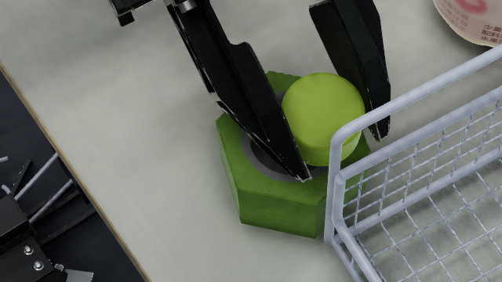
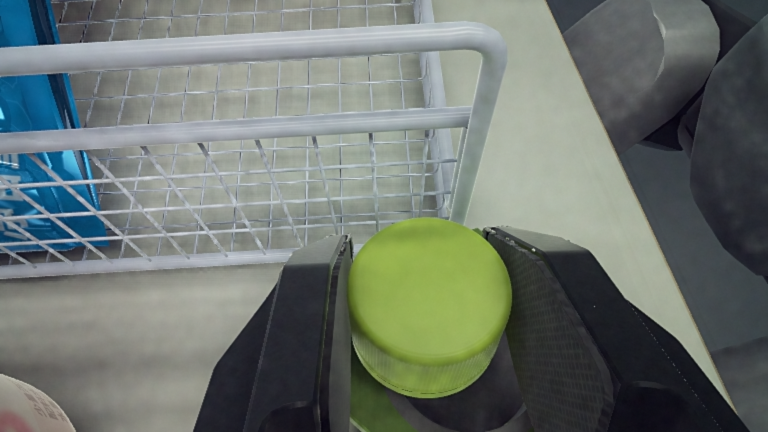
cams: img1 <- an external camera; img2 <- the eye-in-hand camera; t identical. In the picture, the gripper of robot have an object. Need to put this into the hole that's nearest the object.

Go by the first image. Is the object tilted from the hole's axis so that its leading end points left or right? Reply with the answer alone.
Left
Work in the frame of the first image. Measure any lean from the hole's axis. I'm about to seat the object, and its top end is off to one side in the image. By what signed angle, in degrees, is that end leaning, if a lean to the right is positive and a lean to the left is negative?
3°
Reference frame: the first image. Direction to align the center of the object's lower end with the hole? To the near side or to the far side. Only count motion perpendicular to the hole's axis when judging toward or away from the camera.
Near side
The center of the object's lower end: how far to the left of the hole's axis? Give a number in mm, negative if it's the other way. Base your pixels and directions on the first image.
-9.8
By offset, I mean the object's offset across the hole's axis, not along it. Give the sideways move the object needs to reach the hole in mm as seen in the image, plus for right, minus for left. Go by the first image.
-9.8 mm
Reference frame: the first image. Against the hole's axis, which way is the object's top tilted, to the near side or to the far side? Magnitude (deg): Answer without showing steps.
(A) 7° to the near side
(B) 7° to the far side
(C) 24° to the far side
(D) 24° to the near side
A
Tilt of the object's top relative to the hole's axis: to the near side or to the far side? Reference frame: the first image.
Near side
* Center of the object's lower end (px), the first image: [319, 127]
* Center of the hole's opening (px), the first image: [292, 135]
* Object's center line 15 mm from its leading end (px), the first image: [322, 112]
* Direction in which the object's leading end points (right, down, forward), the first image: [-0.01, 0.33, 0.94]
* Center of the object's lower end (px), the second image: [423, 324]
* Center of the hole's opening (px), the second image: [466, 349]
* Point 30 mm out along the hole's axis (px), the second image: [490, 305]
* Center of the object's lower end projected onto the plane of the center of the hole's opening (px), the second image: [422, 330]
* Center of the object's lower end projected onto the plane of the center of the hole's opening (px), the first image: [319, 134]
